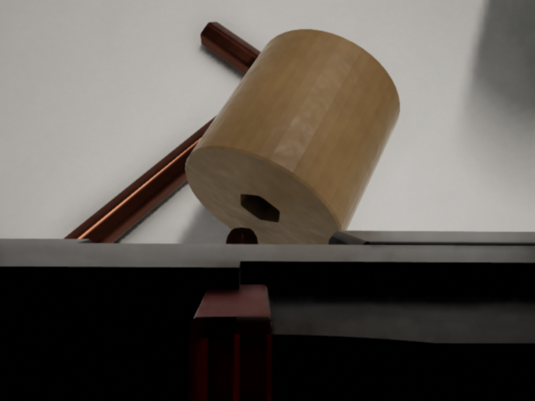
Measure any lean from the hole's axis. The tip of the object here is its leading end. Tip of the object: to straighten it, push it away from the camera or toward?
Away
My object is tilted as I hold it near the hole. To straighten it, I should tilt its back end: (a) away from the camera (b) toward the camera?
b
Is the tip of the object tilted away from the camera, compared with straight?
No
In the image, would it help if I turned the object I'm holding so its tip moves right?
Yes
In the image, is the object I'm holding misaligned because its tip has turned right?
No
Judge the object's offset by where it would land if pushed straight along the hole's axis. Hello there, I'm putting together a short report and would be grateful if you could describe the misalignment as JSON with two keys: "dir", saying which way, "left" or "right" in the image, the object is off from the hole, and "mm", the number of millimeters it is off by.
{"dir": "left", "mm": 1.1}
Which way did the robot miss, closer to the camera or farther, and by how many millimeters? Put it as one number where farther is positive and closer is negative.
+4.1 mm
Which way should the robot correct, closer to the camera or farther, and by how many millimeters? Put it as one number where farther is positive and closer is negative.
-4.1 mm
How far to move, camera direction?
4.1 mm toward the camera.
